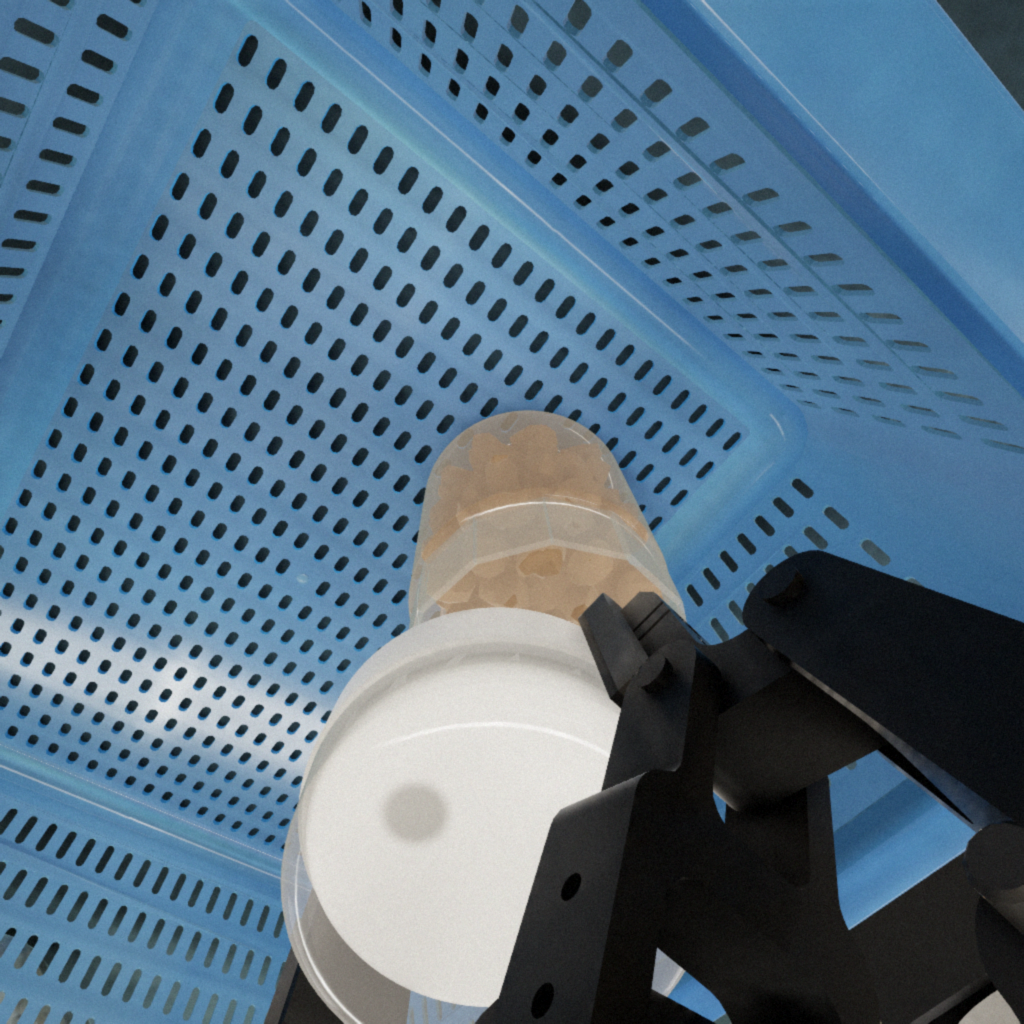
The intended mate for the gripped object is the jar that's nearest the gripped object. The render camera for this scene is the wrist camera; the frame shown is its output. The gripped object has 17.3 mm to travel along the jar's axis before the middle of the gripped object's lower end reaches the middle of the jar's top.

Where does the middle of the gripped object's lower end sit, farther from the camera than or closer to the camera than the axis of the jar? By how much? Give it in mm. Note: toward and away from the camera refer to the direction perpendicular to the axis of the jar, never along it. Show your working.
Leading end at (496, 774), jar at (549, 666)
Gap along the axis ≈ 17.3 mm
Pushed straight on, it lands at (494, 711)
Its miss has a component of 39.8 px farther from the camera
Scale that way ≈ 3.59 px/mm
Offset = 39.8 / 3.59 = 11.1 mm
Final answer: farther, 11.1 mm
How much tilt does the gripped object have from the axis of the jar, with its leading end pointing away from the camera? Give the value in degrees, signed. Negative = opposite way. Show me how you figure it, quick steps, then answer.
Leading end at (496, 774)
30 mm back along its center line: (498, 884)
If it were straight, that would be at (501, 927)
The difference has a component of 35.4 px closer to the camera
At about 4.1 px/mm, that's 35.4 / 4.1 = 8.6 mm
Its back end leans asin(8.6 / 30) = 17° that way, so its leading end points farther from the camera
Final answer: +17
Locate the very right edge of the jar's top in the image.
(693, 653)
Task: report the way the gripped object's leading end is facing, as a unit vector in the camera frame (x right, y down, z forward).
[-0.03, -0.17, 0.99]
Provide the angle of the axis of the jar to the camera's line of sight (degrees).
40 deg
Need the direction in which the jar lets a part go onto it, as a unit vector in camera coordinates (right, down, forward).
[-0.05, -0.45, 0.89]
